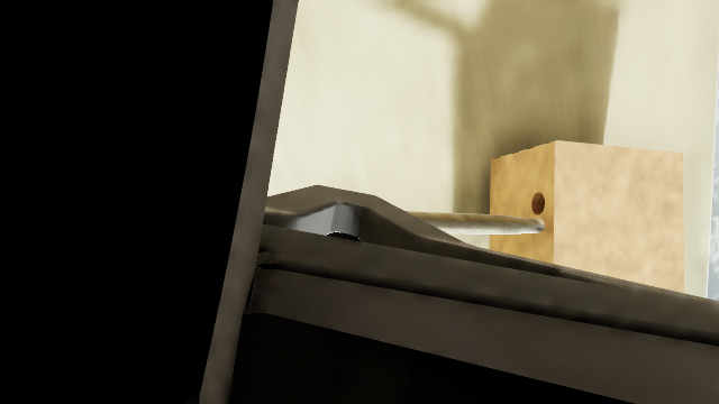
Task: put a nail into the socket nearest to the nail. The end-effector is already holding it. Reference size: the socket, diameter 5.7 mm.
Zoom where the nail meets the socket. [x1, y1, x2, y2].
[410, 130, 600, 320]
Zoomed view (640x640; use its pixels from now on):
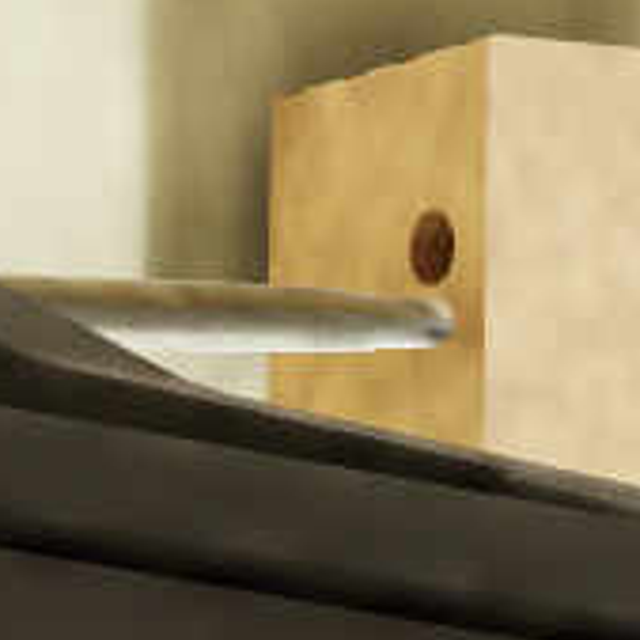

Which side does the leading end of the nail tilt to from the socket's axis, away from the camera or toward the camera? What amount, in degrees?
10° away

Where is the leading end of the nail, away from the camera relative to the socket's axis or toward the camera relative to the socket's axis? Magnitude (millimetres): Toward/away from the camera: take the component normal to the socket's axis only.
2.6 mm toward

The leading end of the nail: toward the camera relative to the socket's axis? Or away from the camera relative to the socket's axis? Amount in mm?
2.6 mm toward

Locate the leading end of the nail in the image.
(438, 323)

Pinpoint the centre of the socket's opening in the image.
(431, 248)

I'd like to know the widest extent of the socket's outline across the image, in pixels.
79

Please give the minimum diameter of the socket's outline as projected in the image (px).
45

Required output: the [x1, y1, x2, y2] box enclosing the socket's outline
[409, 208, 454, 287]

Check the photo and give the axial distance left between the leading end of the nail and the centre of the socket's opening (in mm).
0.7

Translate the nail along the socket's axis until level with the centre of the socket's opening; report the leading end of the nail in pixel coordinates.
(447, 323)

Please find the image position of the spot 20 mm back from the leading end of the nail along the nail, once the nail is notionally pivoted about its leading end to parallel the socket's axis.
(184, 309)
